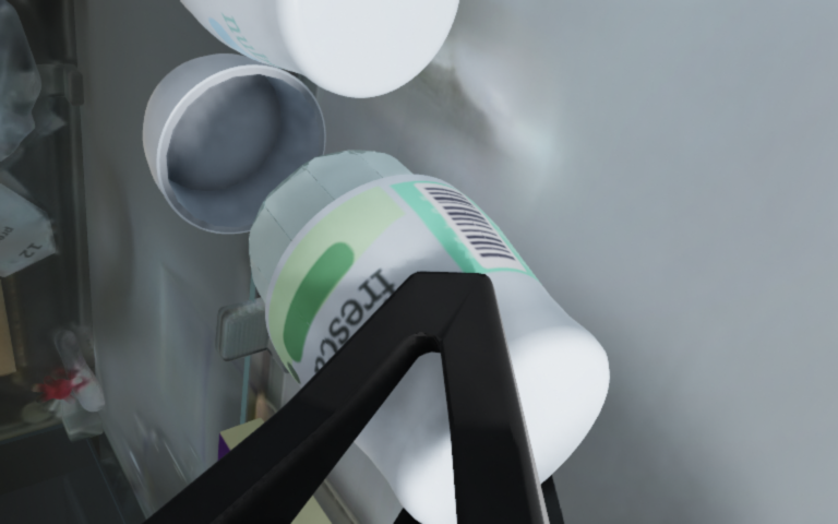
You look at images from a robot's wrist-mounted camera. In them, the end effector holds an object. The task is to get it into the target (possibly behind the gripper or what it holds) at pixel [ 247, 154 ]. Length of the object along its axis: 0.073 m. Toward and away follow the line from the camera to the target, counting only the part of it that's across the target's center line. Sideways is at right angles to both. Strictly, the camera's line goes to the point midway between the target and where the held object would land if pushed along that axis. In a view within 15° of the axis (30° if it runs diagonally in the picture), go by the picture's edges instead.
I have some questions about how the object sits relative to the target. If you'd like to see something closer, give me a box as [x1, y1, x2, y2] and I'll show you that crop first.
[130, 0, 520, 390]
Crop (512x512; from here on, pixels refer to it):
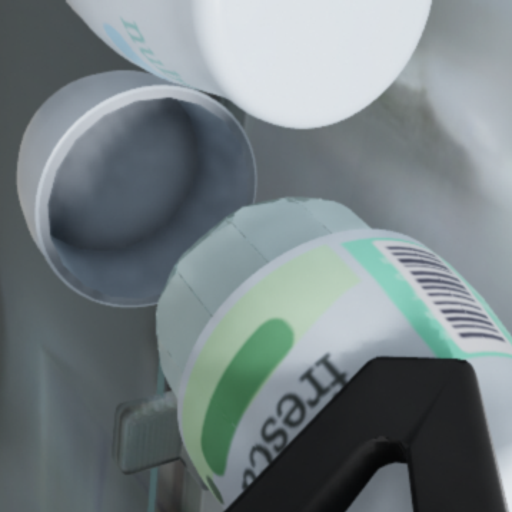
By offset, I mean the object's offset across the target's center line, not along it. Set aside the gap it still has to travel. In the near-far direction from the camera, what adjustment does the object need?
Move it farther from the camera.
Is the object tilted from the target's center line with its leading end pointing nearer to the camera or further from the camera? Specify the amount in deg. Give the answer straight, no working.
further, 1 degree
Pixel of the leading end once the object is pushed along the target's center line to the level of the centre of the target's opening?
(149, 195)
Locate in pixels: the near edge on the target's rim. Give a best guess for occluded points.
(79, 135)
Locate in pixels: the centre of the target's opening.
(154, 203)
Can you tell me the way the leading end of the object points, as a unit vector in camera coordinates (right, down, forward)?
[-0.53, -0.55, 0.65]
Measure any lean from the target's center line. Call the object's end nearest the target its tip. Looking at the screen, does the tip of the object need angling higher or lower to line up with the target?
Lower
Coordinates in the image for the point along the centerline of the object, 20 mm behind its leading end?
(322, 364)
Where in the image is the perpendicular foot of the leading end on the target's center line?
(275, 312)
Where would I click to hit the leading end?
(270, 304)
